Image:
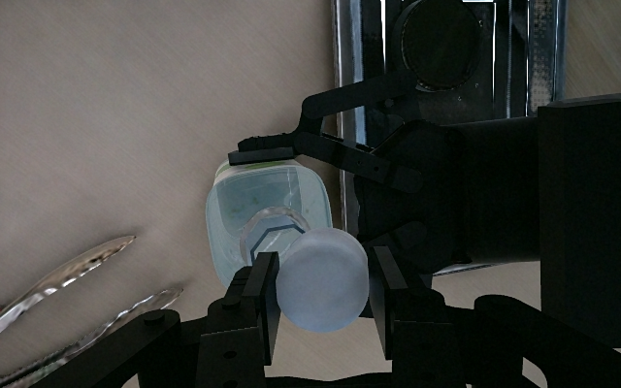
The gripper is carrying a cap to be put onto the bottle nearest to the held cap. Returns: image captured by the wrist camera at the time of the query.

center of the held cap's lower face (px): (325, 268)
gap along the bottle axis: 0.9 cm
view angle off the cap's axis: 22°
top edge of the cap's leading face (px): (326, 226)
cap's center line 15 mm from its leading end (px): (326, 284)
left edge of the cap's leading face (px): (282, 267)
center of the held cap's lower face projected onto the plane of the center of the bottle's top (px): (319, 261)
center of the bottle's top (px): (285, 258)
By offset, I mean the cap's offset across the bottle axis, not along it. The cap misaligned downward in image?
Yes
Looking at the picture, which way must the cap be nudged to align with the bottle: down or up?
Up
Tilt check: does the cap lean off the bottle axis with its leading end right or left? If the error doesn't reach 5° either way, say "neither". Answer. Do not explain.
right
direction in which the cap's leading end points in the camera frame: [0.01, -0.21, 0.98]
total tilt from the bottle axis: 16°
